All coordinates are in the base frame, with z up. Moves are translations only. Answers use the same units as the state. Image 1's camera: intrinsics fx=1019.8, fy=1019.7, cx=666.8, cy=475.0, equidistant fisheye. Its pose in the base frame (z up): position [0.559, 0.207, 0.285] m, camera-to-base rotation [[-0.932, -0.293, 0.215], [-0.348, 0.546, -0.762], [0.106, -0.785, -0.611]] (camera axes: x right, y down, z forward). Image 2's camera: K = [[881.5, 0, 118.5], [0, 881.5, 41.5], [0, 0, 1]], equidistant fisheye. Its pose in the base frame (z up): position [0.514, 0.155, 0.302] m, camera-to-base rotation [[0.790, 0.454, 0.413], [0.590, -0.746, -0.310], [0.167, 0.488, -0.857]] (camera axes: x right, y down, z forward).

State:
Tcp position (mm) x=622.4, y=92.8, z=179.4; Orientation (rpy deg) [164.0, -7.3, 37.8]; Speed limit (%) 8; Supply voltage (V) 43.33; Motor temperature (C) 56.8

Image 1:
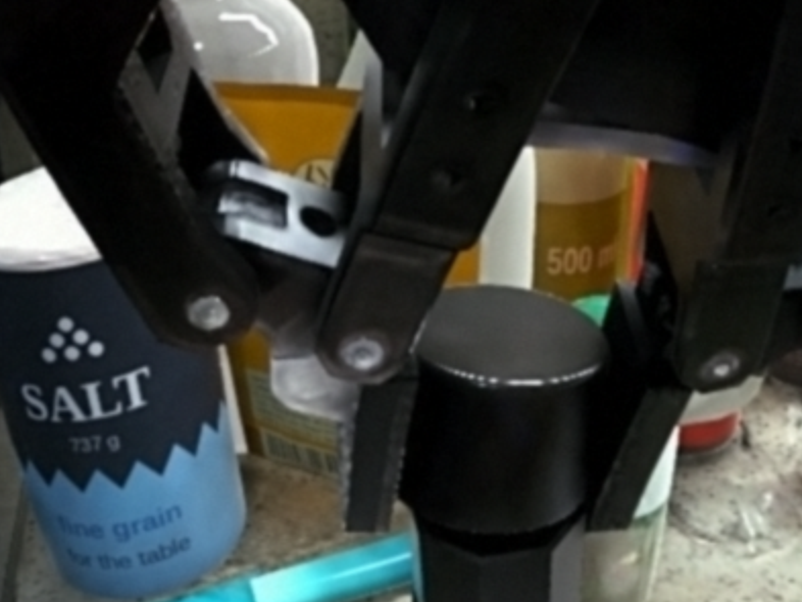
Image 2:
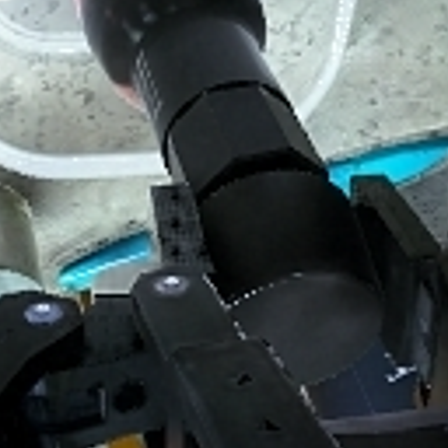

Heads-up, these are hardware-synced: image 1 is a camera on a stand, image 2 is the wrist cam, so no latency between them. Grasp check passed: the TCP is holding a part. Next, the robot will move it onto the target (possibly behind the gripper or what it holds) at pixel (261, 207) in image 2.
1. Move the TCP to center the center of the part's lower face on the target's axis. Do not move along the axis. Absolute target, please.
x=618.8, y=96.1, z=179.4

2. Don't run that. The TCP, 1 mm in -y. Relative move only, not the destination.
x=0.0, y=-1.0, z=0.0
